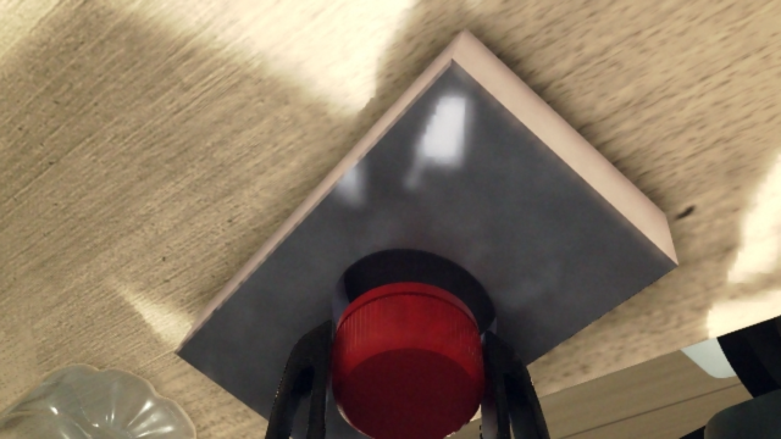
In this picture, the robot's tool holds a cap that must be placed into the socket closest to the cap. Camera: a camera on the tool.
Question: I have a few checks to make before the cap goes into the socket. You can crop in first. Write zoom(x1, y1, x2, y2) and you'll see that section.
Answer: zoom(210, 99, 550, 439)
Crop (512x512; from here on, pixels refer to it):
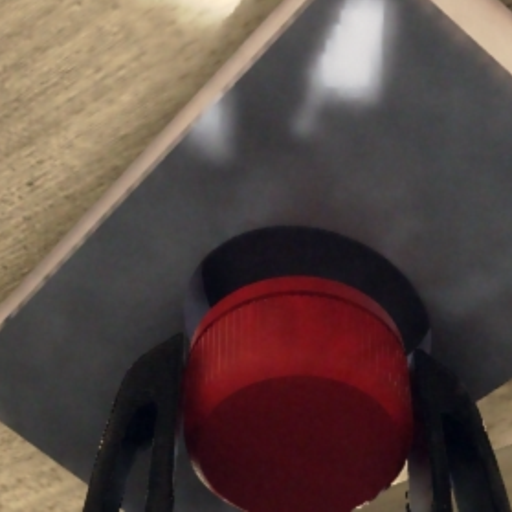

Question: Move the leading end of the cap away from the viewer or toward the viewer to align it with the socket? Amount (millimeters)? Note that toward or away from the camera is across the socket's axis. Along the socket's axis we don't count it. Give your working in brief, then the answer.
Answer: Leading end at [296, 362], socket at [304, 330]
Gap along the axis ≈ 5.0 mm
Pushed straight in, it lands at [303, 340]
Its miss has a component of 9.5 px away from the viewer
Scale that way ≈ 5.25 px/mm
Offset = 9.5 / 5.25 = 1.8 mm
Answer: 1.8 mm toward

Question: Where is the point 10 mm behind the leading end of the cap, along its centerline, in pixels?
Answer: [297, 412]

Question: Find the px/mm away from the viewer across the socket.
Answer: 5.3

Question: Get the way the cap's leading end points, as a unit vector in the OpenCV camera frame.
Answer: [0.01, -0.52, 0.85]

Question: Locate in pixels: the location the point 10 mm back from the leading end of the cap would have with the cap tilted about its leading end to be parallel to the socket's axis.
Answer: [282, 411]

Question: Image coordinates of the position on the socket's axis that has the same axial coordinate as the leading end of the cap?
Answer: [298, 353]
